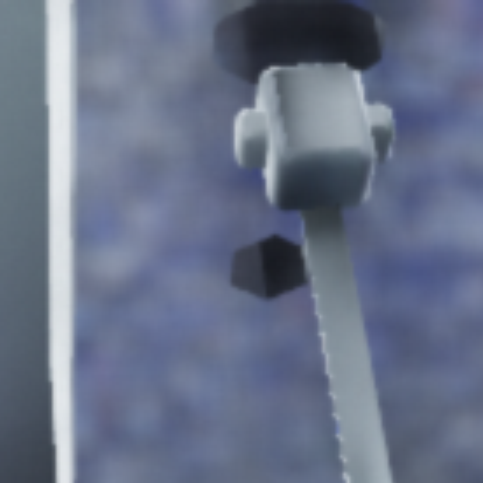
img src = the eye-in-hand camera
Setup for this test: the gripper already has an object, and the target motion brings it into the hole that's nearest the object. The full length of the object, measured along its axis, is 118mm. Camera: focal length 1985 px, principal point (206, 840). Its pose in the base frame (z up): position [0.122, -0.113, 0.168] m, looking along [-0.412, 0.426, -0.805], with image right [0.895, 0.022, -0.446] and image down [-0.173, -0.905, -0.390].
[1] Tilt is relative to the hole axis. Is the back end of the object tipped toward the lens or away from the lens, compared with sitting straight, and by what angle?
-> Away from the lens, 3°

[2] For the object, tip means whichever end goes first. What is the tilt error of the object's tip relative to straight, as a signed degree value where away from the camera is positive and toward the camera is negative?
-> -3°

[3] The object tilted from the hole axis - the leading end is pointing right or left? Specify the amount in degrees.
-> right, 1°

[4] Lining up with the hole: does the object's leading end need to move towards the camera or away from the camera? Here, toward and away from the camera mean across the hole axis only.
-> away

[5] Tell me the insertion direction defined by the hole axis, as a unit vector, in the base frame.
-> [-0.11, 0.99, 0.00]

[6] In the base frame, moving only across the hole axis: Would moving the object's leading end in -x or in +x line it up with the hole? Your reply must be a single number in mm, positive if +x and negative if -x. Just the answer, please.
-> -0.5

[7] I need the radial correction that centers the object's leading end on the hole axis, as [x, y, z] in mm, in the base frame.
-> [-0.5, -0.1, -1.4]

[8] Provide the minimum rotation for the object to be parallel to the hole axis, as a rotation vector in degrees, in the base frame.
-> [-2, 0, 2]

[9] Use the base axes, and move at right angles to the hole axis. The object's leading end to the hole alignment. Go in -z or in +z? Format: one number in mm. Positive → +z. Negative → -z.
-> -1.4

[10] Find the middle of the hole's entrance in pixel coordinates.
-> (298, 45)

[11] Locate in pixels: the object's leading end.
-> (305, 85)

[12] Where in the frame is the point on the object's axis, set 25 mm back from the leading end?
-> (339, 368)

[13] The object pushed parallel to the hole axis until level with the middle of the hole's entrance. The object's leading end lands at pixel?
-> (296, 28)
